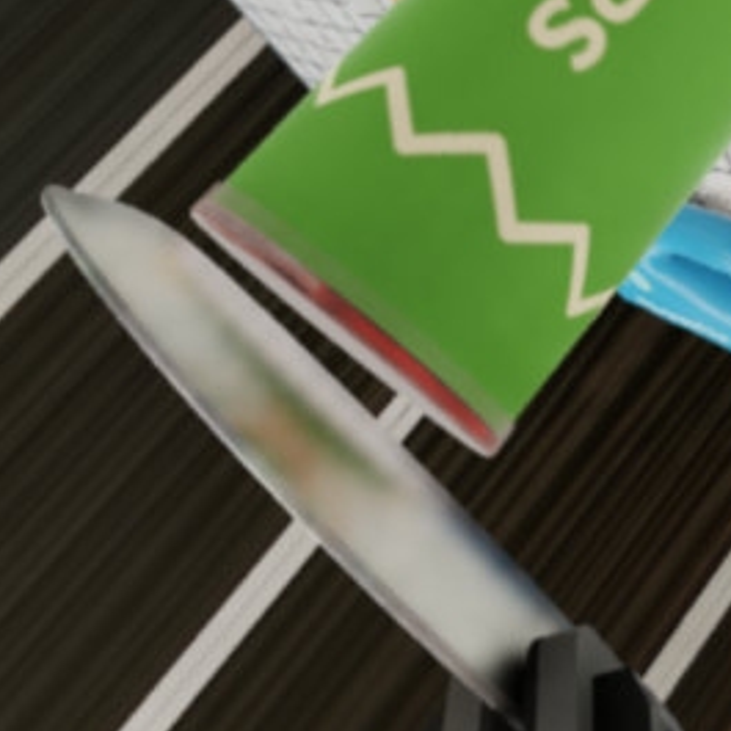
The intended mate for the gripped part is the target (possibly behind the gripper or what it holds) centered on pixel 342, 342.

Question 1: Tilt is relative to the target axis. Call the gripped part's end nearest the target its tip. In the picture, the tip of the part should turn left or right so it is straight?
left

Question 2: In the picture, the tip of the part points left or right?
right

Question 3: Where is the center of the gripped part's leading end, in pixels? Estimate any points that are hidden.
(389, 440)

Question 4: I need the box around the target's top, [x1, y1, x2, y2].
[186, 213, 491, 460]

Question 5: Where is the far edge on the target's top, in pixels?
(345, 351)

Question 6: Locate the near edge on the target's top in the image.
(337, 327)

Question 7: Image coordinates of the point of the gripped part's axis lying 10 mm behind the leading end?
(349, 480)

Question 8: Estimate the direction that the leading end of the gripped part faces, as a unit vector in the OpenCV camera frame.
[0.69, -0.69, 0.21]

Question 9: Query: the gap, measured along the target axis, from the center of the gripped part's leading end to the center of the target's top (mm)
8.4

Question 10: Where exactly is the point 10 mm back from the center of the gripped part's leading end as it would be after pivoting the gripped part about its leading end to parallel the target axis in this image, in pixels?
(354, 484)

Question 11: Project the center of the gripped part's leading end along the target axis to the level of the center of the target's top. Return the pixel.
(418, 404)

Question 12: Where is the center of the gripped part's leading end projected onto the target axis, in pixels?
(311, 378)
